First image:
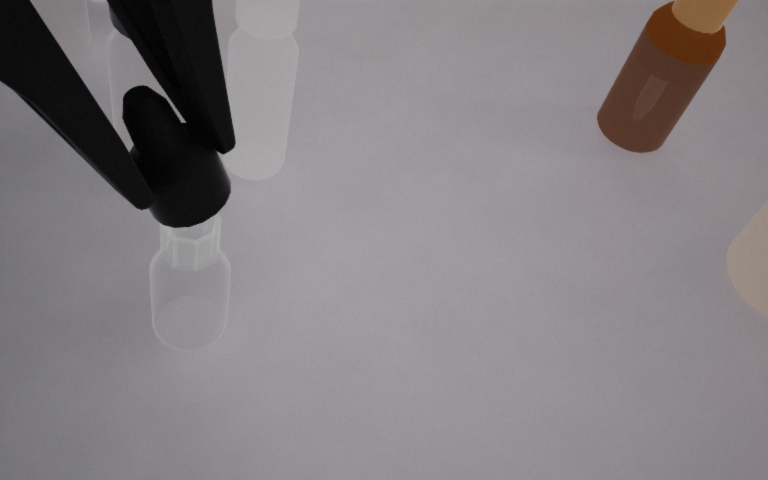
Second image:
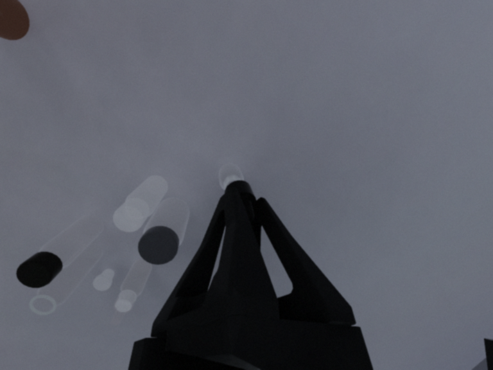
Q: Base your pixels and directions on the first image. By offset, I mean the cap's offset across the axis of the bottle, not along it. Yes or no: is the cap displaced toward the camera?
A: Yes
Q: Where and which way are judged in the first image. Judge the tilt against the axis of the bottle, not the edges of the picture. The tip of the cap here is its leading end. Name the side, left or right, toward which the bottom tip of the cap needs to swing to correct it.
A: left
